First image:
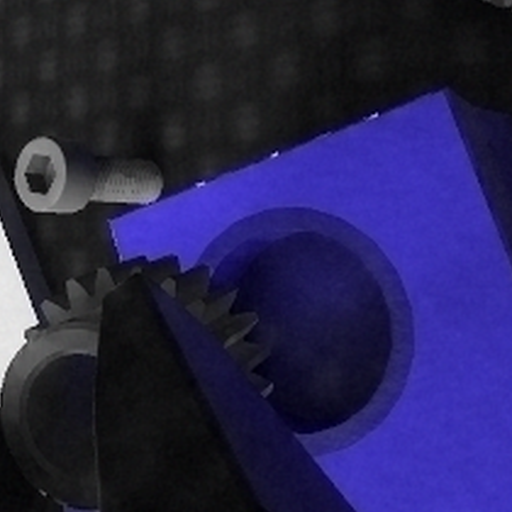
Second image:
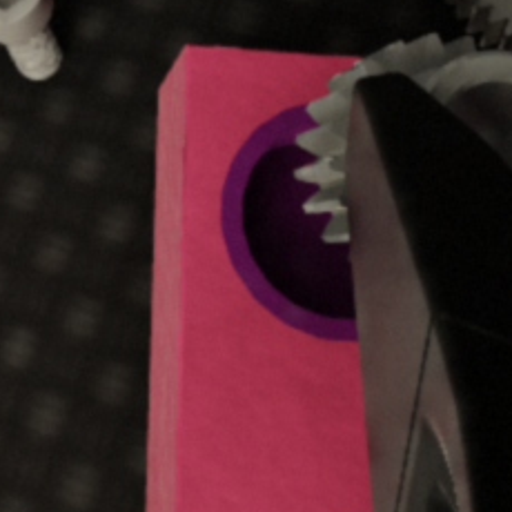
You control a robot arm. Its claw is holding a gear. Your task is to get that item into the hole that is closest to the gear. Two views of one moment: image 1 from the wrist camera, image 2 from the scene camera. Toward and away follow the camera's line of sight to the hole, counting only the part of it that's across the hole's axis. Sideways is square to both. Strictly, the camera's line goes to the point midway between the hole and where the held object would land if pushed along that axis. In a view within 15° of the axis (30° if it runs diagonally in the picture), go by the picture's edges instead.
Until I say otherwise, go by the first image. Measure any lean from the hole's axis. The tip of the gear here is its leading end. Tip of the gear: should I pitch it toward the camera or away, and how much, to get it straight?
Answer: Toward, 2°
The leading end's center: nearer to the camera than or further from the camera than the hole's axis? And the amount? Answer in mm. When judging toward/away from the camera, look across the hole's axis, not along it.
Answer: further, 3.8 mm
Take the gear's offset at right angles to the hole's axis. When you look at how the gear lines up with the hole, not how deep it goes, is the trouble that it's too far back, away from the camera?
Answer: Yes
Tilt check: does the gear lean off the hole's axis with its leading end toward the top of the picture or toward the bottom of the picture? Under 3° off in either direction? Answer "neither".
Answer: up
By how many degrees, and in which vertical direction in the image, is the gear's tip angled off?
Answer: 7° up
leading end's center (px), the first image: (163, 366)
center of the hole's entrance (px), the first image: (291, 329)
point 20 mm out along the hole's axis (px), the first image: (236, 341)
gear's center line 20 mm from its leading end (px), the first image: (82, 415)
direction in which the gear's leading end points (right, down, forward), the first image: [0.34, 0.03, 0.94]
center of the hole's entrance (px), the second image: (340, 217)
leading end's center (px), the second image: (404, 164)
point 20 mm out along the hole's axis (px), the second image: (398, 186)
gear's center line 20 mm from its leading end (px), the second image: (499, 143)
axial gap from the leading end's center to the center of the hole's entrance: 32.0 mm
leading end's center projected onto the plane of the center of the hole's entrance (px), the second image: (311, 219)
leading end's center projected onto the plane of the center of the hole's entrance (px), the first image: (265, 342)
